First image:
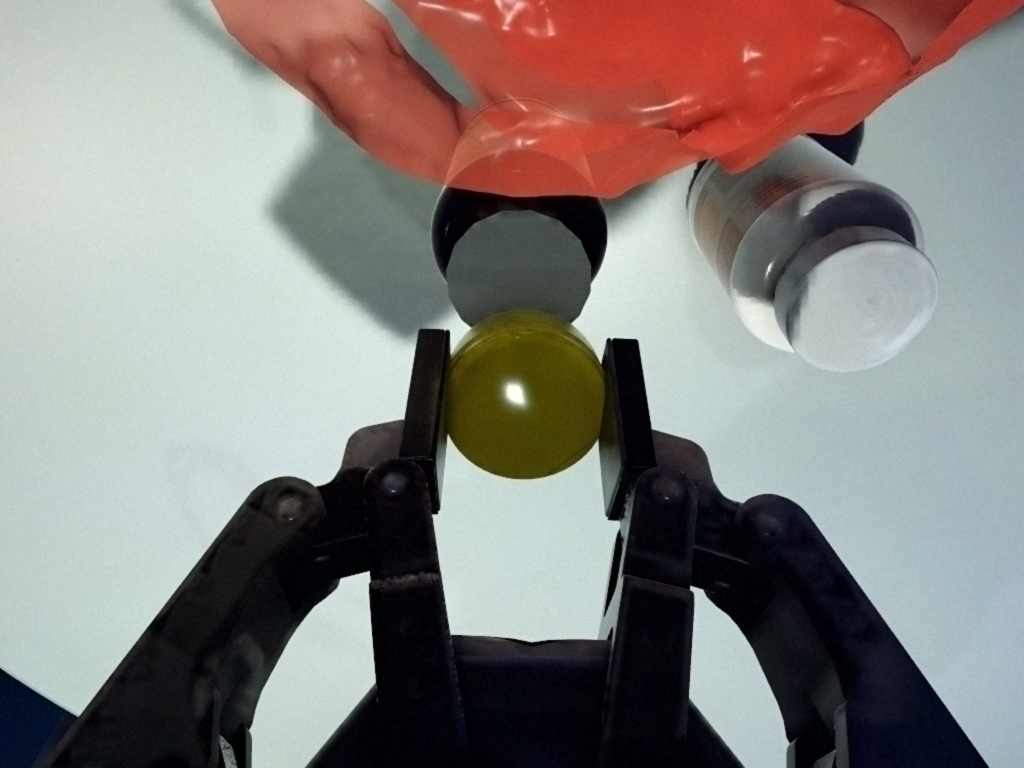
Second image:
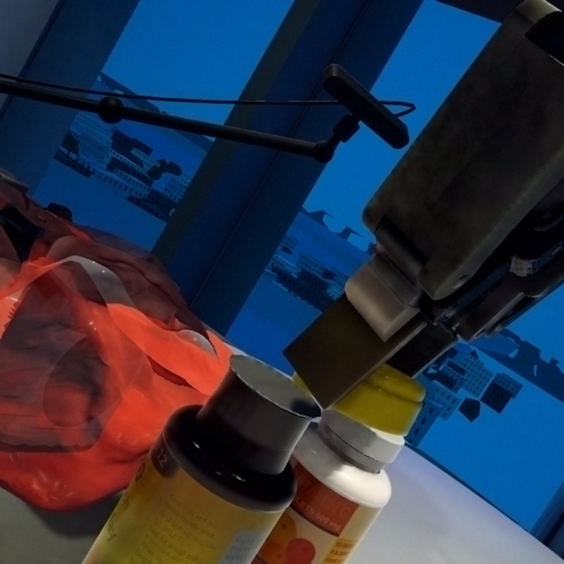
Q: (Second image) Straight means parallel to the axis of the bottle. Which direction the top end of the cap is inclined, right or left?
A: It is inclined to the left.
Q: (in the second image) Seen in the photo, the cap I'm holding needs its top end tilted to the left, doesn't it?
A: No
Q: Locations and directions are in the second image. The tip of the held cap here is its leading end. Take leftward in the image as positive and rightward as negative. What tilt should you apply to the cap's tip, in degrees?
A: 7°
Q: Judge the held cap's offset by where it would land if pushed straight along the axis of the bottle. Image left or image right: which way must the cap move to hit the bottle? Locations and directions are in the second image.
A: Image left
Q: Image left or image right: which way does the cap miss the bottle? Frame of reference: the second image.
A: Image right
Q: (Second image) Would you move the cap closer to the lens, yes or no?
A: No
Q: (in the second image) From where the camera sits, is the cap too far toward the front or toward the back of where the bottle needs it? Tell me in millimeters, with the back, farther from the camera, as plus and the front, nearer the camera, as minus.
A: -6 mm
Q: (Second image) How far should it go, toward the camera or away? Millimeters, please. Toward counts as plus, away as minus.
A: -6 mm
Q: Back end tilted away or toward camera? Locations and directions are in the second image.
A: away
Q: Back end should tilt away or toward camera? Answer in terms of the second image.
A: toward
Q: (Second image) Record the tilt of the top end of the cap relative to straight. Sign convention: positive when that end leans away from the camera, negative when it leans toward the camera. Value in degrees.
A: 4°
